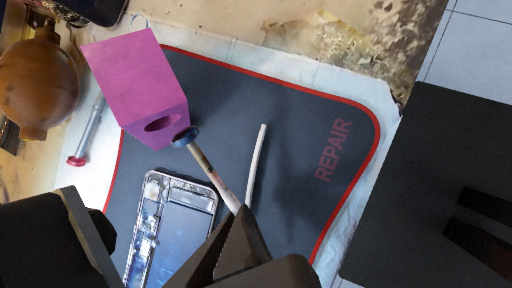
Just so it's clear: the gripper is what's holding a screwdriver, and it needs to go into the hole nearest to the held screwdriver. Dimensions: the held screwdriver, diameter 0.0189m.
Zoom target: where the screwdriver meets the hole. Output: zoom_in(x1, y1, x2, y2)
zoom_in(90, 90, 260, 260)
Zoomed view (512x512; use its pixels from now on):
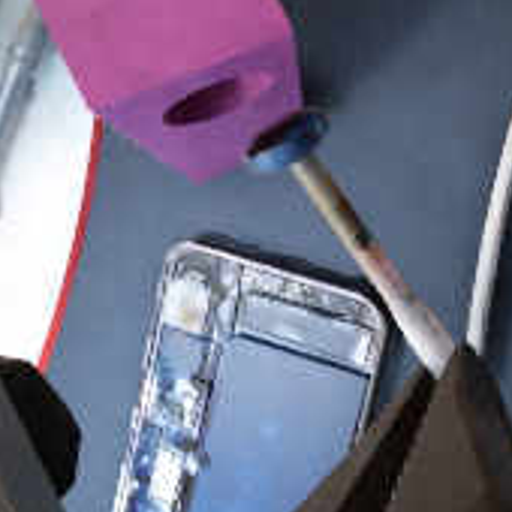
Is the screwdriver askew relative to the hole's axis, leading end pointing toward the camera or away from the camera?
toward
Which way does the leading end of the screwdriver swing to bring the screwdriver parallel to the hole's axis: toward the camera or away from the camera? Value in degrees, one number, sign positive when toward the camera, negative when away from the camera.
-19
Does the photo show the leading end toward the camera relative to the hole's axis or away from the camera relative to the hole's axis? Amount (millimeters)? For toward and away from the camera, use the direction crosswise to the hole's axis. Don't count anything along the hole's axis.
away, 6.0 mm
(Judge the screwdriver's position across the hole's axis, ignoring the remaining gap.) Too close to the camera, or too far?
Too far.
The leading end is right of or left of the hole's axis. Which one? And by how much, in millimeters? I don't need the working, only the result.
right, 7.7 mm
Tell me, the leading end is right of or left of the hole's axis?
right
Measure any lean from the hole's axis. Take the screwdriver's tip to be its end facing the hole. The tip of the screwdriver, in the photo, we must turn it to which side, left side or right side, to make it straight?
right
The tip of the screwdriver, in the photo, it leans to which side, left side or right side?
left
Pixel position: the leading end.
(275, 123)
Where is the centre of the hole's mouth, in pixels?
(220, 99)
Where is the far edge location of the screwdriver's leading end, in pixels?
(271, 120)
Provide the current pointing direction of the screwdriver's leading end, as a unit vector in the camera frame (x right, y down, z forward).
[-0.47, -0.82, -0.33]
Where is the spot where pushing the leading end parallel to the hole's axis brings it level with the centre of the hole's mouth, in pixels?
(260, 92)
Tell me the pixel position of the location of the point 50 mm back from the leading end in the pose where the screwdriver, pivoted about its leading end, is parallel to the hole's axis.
(383, 335)
